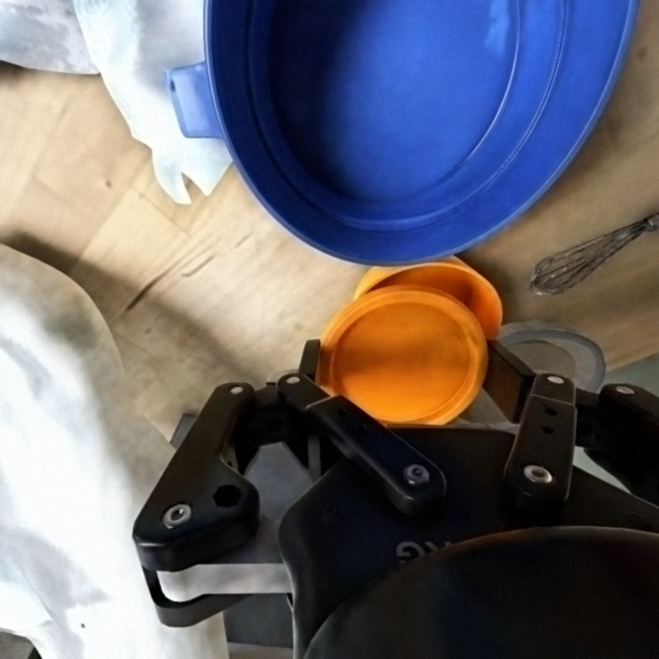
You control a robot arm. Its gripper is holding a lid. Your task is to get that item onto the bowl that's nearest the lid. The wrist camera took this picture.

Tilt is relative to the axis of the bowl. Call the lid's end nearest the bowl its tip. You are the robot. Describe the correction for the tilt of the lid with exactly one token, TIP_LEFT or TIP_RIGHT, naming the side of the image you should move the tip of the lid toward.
TIP_RIGHT

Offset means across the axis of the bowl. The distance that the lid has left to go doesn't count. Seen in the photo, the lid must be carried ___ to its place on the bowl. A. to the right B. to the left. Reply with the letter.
A

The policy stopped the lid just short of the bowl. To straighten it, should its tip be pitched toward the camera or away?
Its tip should be pitched toward the camera.

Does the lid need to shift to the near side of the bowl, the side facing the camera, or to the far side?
near

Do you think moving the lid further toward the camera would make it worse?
No

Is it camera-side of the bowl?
No.
